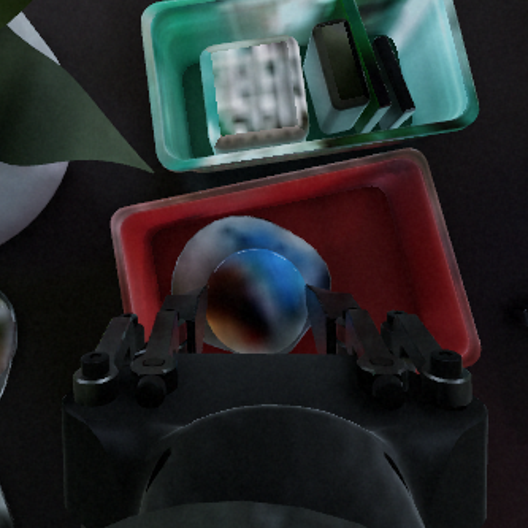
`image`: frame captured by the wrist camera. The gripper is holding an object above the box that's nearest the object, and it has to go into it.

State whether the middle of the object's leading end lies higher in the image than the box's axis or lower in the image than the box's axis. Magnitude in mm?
Lower, 1.0 mm

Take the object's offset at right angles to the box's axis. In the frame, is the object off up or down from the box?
down

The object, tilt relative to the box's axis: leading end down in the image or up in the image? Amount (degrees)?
Hard to tell from this view: somewhere between 17° up and 15° down. A closer look or another angle would help.

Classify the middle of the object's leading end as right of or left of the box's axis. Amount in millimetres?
Left, 16.0 mm
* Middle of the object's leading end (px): (250, 285)
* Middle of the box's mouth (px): (287, 282)
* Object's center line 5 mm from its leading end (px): (250, 285)
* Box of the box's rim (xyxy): [116, 153, 476, 419]
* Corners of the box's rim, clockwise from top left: (116, 215), (418, 153), (476, 356), (148, 419)
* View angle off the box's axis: 3°
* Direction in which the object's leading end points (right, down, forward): [0.07, 0.20, 0.98]

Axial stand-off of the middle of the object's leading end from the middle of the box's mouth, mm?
Can't tell exactly from nearly end-on: roughly 0 to 16 mm. A side view would settle it.
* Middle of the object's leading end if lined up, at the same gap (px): (287, 282)
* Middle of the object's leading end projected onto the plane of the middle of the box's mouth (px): (250, 284)
